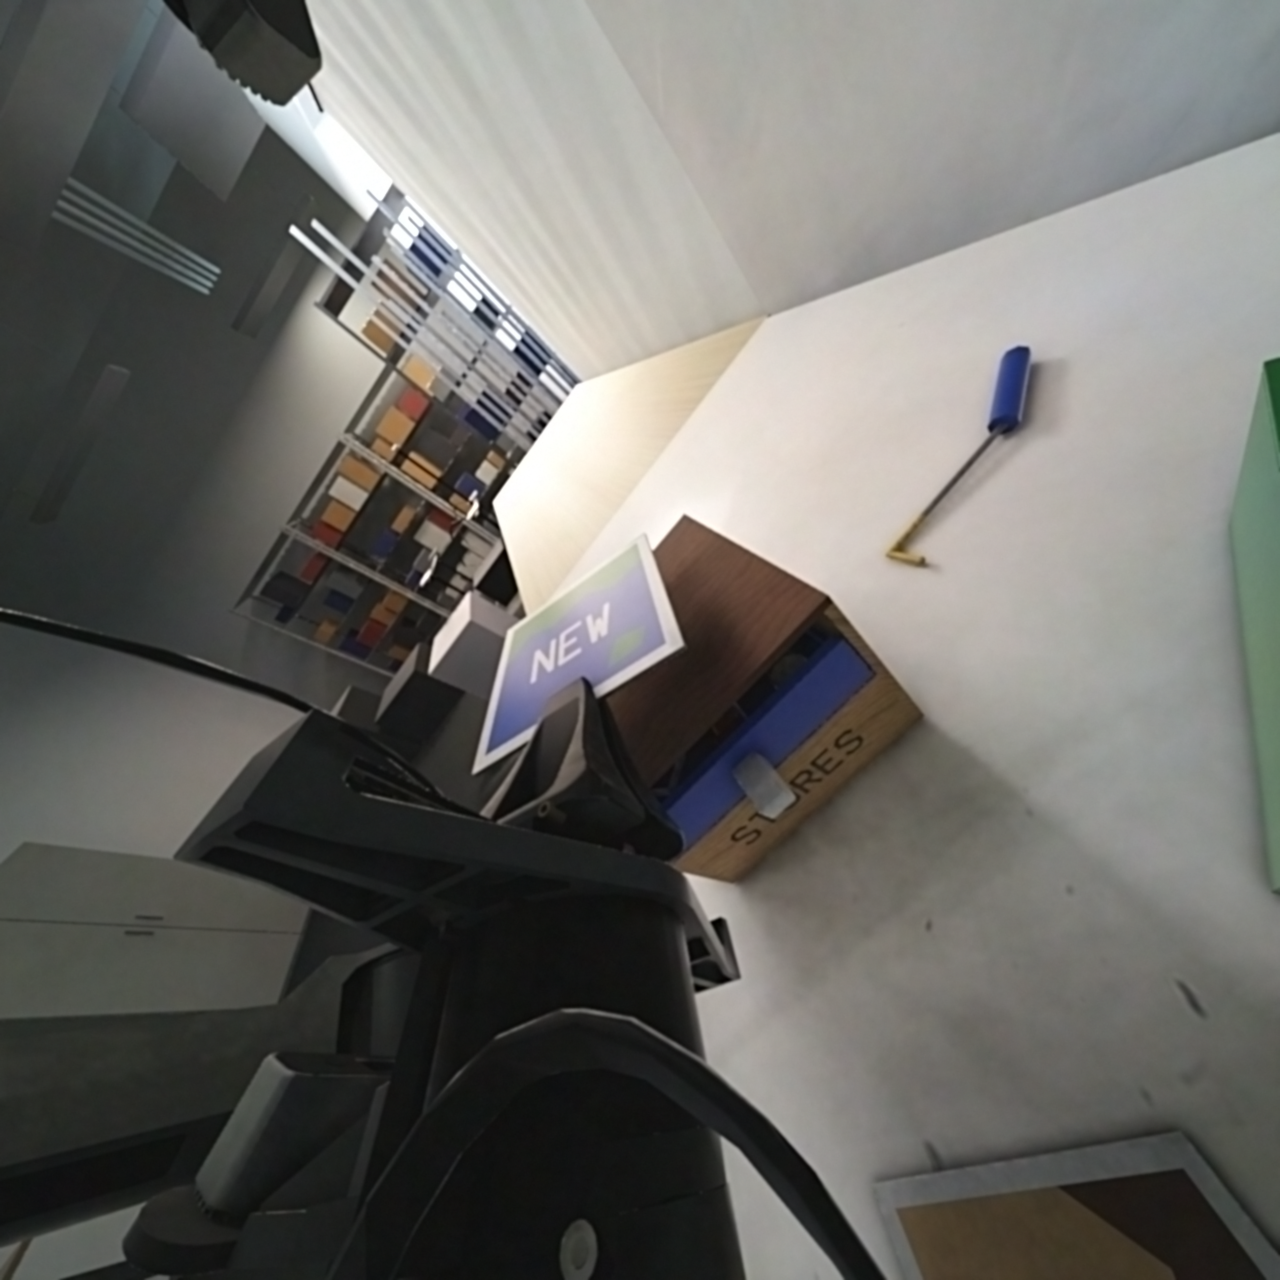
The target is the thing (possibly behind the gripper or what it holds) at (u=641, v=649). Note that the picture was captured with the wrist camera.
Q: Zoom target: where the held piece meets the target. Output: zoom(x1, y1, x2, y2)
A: zoom(310, 320, 1090, 1100)
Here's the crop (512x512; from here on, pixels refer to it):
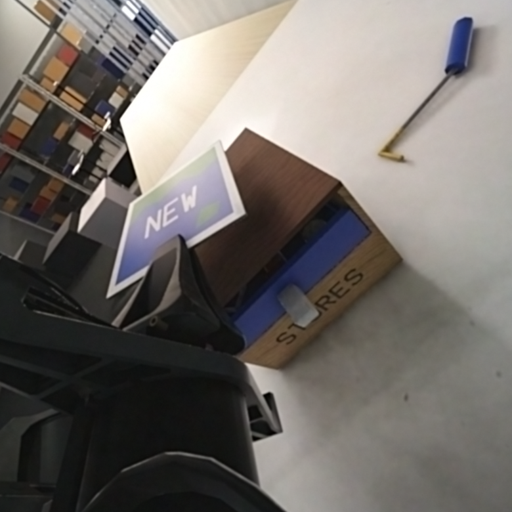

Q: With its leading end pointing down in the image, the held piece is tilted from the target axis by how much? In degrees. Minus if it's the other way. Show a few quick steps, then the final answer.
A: Leading end at [173, 209]
10 mm back along its center line: [165, 201]
If it were straight, that would be at [163, 203]
The difference has a component of 2.4 px up in the image
At about 1.25 px/mm, that's 2.4 / 1.25 = 1.9 mm
Its rear end leans asin(1.9 / 10) = 11° that way, so its leading end points down in the image
Answer: 11

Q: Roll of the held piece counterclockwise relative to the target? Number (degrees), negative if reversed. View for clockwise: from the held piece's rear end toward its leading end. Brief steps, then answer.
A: Across its leading end, its midline runs from [123, 243] to [231, 170]
Matched to the target, that would run from [121, 252] to [227, 164]
So it's rolled about 12° clockwise
Answer: -12

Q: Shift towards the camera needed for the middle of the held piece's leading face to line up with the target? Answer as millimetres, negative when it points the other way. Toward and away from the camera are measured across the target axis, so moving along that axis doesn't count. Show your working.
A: Leading end at [173, 209], target at [217, 216]
Gap along the axis ≈ 44.7 mm
Pushed straight on, it lands at [211, 232]
Its miss has a component of 3.3 px closer to the camera
Scale that way ≈ 0.62 px/mm
Offset = 3.3 / 0.62 = 5.3 mm
Answer: -5.3

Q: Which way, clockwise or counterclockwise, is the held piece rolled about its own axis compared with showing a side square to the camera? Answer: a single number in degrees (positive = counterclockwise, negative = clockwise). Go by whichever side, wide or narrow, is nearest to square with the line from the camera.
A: -26

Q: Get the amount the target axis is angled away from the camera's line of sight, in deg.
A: 55 degrees
